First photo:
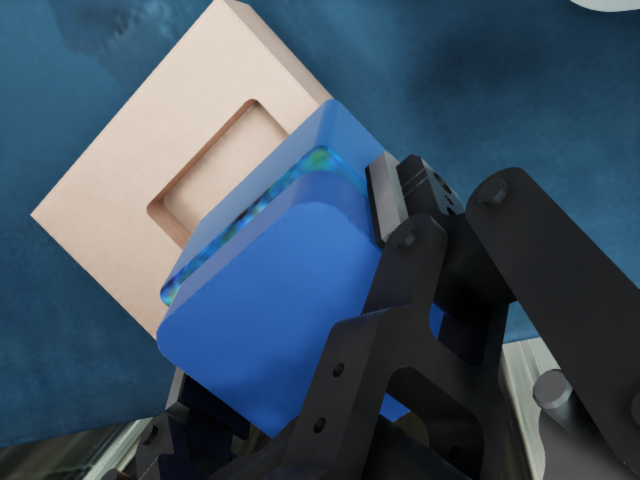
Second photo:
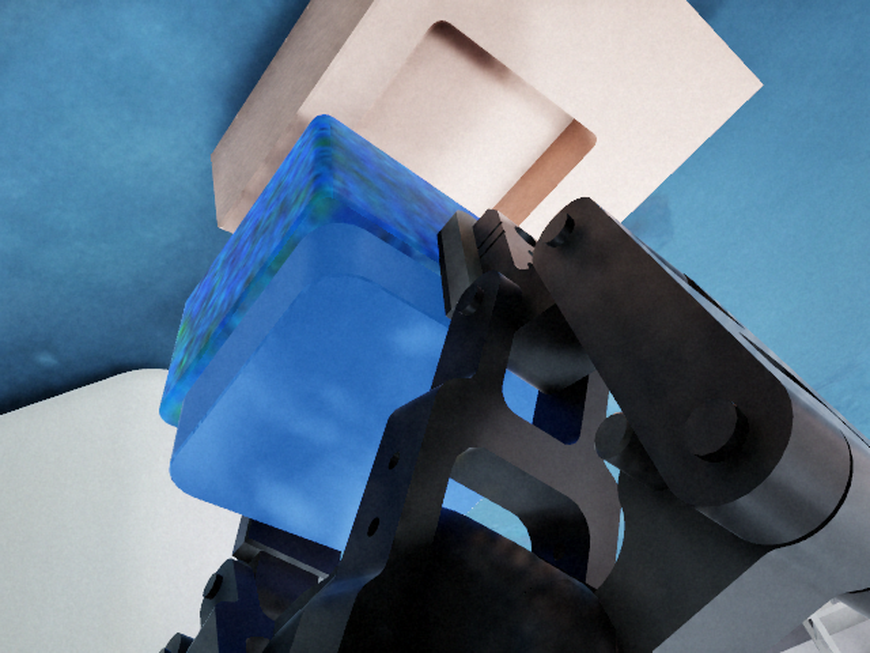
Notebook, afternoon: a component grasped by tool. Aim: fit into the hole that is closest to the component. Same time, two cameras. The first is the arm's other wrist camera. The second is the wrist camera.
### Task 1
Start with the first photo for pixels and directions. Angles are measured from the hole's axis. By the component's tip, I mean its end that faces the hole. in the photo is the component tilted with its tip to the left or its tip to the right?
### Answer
left

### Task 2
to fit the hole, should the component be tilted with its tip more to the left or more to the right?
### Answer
right

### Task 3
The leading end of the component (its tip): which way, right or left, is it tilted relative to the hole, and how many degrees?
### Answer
Left, 6°

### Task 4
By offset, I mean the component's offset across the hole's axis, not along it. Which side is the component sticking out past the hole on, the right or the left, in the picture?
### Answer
right

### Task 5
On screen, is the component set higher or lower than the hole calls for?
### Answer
higher

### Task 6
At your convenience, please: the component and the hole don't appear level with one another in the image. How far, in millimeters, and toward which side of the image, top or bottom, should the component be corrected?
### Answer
Toward the bottom, 4 mm

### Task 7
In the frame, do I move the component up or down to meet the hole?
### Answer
down

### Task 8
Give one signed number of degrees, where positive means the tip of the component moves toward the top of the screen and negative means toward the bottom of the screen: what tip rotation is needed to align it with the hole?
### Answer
-11

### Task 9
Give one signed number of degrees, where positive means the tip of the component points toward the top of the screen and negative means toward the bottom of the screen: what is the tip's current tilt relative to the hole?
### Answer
11
